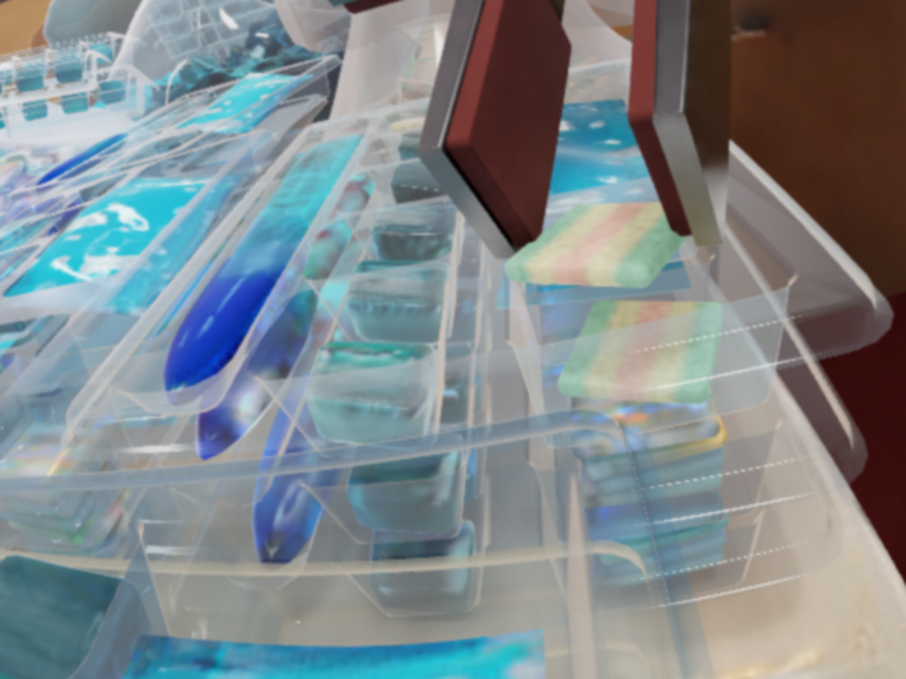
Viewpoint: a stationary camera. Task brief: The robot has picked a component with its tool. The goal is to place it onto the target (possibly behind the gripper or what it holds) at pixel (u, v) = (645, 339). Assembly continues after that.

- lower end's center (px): [609, 250]
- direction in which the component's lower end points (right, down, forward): [0.28, 0.92, 0.26]
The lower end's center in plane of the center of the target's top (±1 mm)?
no
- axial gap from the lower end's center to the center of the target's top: 14.2 mm
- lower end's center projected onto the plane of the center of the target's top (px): [619, 337]
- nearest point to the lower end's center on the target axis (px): [636, 250]
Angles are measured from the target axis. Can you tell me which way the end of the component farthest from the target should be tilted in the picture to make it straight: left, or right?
Right
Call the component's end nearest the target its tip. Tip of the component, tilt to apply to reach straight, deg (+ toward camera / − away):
-5°
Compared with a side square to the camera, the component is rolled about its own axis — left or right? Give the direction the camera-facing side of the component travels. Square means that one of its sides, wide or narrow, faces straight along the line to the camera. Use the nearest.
left
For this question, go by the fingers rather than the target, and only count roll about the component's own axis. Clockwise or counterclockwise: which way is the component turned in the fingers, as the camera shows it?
clockwise
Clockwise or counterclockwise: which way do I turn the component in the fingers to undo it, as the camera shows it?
counterclockwise
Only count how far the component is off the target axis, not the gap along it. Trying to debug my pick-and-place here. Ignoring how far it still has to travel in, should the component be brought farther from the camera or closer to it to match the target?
Closer
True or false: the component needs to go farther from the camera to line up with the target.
False
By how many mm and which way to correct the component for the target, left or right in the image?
3.7 mm right
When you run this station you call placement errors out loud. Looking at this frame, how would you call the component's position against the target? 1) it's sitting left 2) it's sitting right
1
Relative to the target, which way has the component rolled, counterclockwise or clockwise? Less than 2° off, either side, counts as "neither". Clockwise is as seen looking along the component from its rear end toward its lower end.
clockwise
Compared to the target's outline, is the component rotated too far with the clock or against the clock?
with
